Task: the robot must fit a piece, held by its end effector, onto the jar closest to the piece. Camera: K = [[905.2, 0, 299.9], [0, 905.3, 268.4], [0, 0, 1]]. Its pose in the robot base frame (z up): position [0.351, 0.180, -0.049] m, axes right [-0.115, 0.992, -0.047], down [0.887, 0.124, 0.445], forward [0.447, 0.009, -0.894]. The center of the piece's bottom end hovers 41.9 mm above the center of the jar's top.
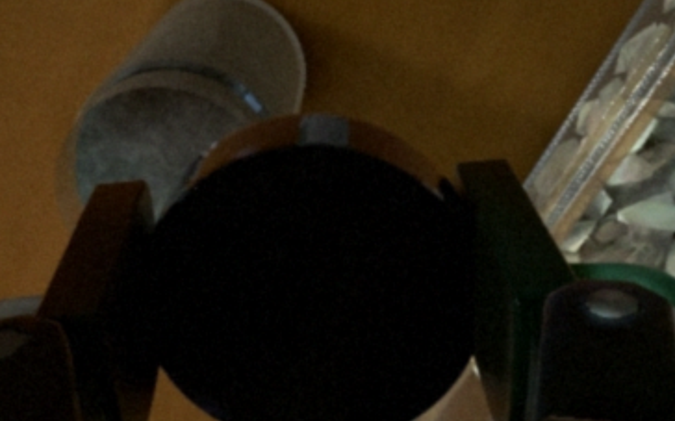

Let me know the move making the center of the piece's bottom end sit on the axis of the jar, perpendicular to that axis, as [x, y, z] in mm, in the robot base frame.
[6.7, -26.7, 0.0]
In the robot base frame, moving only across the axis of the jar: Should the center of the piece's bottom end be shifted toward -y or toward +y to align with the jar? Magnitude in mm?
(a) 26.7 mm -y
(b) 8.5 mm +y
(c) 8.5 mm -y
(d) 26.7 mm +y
a
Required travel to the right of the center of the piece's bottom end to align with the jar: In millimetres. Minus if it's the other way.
-25.2
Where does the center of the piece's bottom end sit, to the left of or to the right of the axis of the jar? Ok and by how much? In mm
right, 25.2 mm
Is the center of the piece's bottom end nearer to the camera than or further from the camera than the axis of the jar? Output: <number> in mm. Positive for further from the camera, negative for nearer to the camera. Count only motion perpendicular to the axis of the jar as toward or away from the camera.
-11.2
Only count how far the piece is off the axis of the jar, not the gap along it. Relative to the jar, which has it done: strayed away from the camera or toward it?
toward
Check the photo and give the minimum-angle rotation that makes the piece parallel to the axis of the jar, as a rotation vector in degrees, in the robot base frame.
[0, -2, 0]
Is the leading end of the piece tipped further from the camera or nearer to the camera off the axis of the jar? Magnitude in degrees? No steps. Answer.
nearer, 2°
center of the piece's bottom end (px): (313, 265)
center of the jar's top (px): (173, 179)
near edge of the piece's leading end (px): (363, 119)
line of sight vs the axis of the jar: 23°
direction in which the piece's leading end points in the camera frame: [0.05, -0.47, 0.88]
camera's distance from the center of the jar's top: 17.0 cm
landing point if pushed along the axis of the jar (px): (321, 163)
